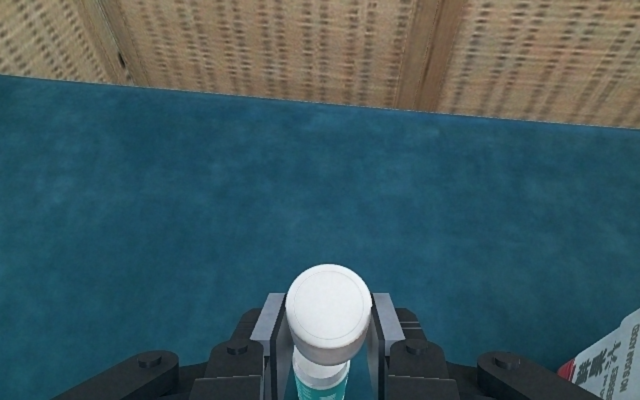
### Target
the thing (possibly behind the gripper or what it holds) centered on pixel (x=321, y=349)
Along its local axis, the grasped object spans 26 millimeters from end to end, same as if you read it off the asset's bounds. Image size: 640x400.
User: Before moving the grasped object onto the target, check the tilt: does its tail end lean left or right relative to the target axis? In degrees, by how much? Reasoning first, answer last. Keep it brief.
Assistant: Leading end at [328, 327]
20 mm back along its center line: [328, 310]
If it were straight, that would be at [329, 305]
The difference has a component of 0.5 px left
At about 3.34 px/mm, that's 0.5 / 3.34 = 0.1 mm
Its tail end leans asin(0.1 / 20) = 0° that way
Answer: 0°
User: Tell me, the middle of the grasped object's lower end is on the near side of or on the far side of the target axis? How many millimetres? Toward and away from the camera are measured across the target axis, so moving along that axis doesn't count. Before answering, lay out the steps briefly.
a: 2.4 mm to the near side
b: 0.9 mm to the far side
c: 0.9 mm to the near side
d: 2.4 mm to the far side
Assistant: Leading end at [328, 327], target at [321, 349]
Gap along the axis ≈ 34.8 mm
Pushed straight on, it lands at [327, 356]
Its miss has a component of 6.1 px to the near side
Scale that way ≈ 2.55 px/mm
Offset = 6.1 / 2.55 = 2.4 mm
Answer: a
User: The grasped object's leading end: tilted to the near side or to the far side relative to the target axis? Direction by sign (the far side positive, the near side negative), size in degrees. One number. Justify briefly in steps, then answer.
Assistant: If it were straight, the grasped object would be seen about 18° from end-on
It's seen about 14° from end-on
Its tail end leans 18 - 14 = 4° to the near side, so its leading end points to the far side
Answer: 4
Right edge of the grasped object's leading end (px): [366, 327]
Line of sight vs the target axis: 16°
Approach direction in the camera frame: [0.01, 0.55, 0.84]
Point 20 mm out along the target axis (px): [321, 334]
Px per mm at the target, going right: 2.5
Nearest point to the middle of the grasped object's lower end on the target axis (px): [320, 320]
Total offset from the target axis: 3.6 mm
